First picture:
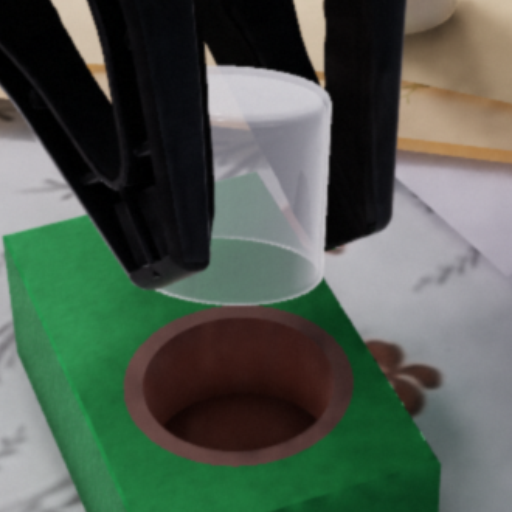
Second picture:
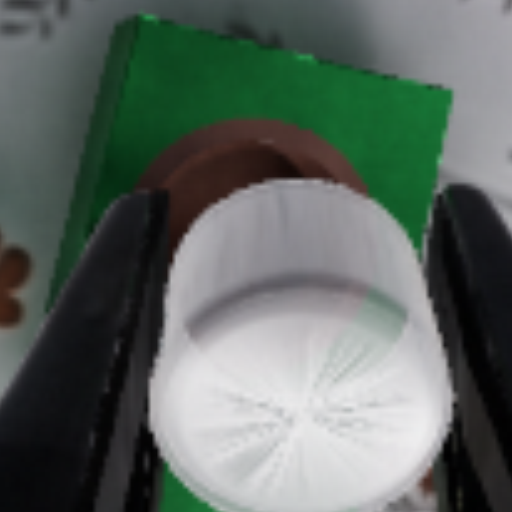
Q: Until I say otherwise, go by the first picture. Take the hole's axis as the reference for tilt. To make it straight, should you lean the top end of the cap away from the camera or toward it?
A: toward

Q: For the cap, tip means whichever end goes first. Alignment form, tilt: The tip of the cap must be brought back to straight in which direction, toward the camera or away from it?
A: The tip must be brought back 20° away from the camera.

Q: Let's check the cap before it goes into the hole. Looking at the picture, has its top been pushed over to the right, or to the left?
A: Right

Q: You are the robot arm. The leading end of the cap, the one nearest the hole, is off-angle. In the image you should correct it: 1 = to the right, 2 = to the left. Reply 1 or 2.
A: 1

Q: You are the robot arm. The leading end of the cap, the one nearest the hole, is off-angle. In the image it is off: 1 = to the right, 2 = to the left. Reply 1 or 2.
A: 2

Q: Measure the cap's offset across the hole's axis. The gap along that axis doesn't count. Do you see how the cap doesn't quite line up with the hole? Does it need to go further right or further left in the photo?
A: It needs to go further right.

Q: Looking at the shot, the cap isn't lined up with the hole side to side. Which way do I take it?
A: Right

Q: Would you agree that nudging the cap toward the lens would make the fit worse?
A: No

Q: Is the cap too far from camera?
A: Yes

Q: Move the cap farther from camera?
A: No
